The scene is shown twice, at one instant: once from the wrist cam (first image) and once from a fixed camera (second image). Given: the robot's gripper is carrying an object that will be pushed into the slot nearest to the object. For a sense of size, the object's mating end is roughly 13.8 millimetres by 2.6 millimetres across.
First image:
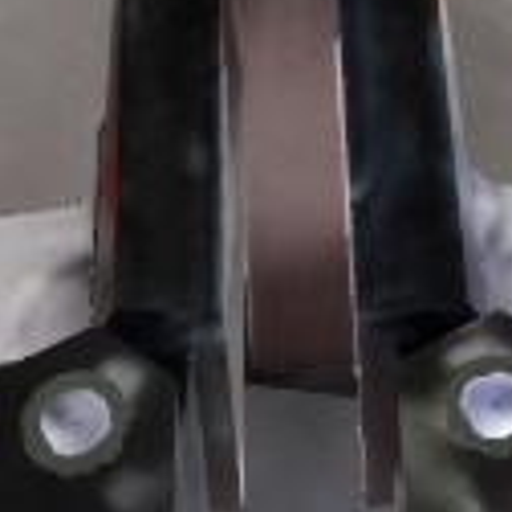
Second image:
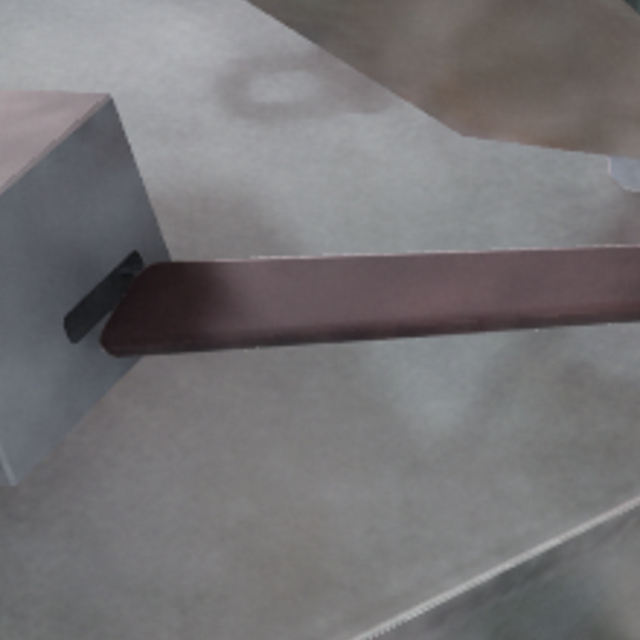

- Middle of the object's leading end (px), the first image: [317, 358]
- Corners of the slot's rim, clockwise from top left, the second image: [60, 319], [137, 246], [147, 274], [72, 348]
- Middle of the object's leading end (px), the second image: [120, 310]
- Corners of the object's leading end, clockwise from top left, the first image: [256, 352], [377, 341], [379, 365], [258, 376]
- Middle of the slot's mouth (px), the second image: [105, 296]
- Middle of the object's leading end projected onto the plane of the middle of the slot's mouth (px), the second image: [96, 307]
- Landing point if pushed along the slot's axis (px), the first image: [317, 374]
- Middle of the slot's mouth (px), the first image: [299, 373]
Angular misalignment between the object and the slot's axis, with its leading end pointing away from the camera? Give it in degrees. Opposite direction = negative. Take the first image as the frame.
7
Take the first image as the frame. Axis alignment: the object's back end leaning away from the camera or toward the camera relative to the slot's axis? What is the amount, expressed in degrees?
Toward, 7 degrees
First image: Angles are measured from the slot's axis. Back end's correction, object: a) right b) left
a
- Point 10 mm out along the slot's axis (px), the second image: [172, 304]
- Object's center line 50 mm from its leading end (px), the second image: [488, 290]
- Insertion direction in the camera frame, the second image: [-0.81, -0.07, 0.58]
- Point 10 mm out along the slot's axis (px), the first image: [300, 331]
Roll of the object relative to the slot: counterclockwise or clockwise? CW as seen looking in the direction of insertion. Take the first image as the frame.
Counterclockwise
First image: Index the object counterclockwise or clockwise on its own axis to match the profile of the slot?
Clockwise
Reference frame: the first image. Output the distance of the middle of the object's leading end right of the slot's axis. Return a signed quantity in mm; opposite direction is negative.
2
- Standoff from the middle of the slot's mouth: 4 mm
